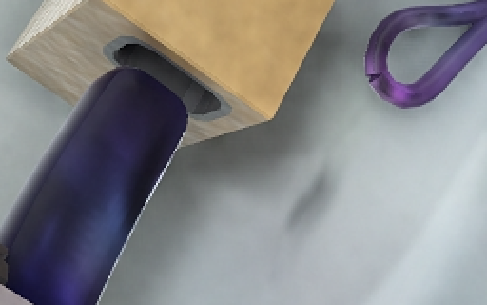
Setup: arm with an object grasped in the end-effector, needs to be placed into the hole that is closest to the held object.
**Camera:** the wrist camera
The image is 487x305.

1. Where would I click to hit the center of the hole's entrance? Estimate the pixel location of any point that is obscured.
x=166, y=80
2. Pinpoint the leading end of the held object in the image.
x=150, y=85
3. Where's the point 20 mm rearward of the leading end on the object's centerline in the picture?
x=91, y=188
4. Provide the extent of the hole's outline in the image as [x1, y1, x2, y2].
[113, 43, 221, 115]
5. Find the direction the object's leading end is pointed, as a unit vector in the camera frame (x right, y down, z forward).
[0.43, -0.75, 0.50]
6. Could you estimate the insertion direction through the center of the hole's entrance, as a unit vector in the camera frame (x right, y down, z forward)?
[0.46, -0.77, 0.44]
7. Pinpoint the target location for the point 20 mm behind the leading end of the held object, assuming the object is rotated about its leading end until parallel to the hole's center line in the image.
x=89, y=189
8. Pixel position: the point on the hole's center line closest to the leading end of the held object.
x=160, y=90
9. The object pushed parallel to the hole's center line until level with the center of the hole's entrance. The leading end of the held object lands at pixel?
x=156, y=74
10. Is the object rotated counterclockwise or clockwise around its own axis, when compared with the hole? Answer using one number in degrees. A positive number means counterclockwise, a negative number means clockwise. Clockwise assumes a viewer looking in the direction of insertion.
-1
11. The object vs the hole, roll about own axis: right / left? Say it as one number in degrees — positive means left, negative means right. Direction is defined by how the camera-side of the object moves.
-1
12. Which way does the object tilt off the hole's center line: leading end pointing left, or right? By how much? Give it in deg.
1° left
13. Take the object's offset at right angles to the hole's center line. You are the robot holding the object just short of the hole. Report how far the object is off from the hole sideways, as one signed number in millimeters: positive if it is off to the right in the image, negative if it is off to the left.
-1.8 mm
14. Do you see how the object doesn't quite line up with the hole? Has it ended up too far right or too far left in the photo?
It's ended up too far left.
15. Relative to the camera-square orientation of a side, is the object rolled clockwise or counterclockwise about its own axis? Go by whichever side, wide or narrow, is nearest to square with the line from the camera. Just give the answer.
Clockwise
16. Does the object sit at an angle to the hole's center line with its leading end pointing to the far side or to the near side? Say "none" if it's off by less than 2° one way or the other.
Far side
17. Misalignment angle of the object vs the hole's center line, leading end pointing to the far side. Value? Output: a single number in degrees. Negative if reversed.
4
